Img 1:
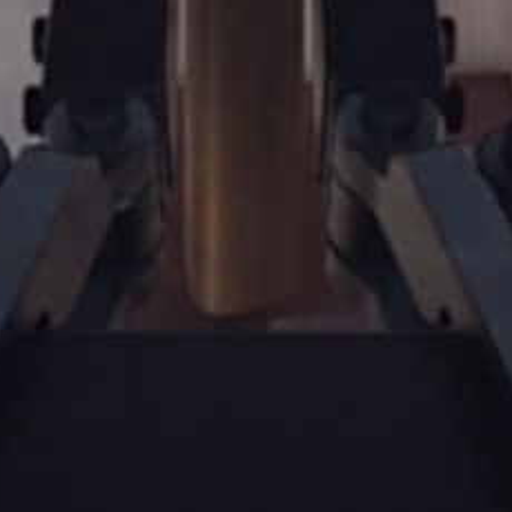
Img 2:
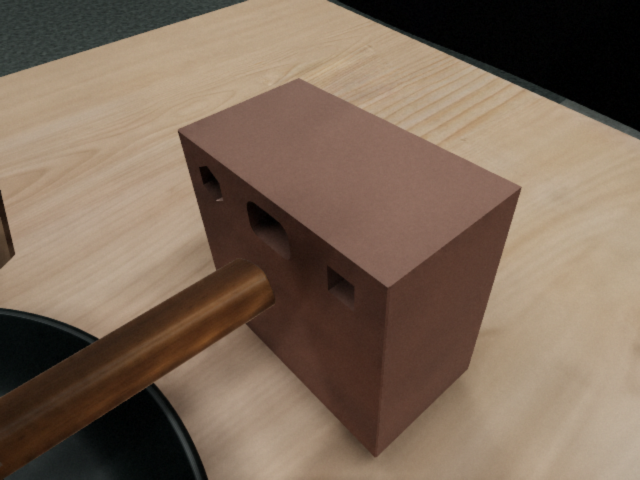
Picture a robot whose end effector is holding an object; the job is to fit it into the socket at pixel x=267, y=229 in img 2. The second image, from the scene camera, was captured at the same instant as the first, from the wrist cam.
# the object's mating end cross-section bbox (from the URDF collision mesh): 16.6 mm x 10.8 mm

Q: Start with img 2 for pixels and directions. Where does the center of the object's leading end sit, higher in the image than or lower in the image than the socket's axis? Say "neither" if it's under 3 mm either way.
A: lower
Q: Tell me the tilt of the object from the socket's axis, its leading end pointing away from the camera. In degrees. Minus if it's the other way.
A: 0
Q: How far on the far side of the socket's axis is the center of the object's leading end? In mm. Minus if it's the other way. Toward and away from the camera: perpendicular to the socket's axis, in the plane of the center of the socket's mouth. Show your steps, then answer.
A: Img 2: leading end at (259,278), socket at (267,229)
Img 1: leading end at (244,288), socket at (323,346)
Let g be the gap along the axis, d the offset away from img 2's camera, and s the offset downward in img 2
s ≈ 9.9 mm
In img 2 it looks 8.1 mm out along the axis: 0.92 g + 0.38 d - 0.01 s = 8.1
In img 1 it looks -12.2 mm across the axis (right is positive): 0.56 d - 0.83 s = -12.2
Solving: g = 11.8 mm, d = -7.1 mm
Answer: -7.1
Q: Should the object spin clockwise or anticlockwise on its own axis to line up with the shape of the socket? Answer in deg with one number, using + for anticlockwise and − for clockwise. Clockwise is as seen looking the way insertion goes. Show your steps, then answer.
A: Across its leading end, its midline runs from (253,261) to (265,294)
Matched to the socket, that would run from (257,264) to (262,291)
So it's rolled about 18° anticlockwise
Answer: -18
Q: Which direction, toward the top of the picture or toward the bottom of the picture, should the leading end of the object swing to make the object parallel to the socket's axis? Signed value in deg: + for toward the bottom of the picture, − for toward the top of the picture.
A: 0
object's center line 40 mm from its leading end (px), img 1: (243,68)
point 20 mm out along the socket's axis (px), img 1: (327,248)
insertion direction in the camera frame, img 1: [-0.02, 0.79, 0.61]
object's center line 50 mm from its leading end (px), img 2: (66,399)
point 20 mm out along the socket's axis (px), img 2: (206,265)
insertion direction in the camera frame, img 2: [0.75, -0.48, 0.46]
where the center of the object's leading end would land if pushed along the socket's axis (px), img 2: (295,255)
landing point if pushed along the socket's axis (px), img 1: (244,345)
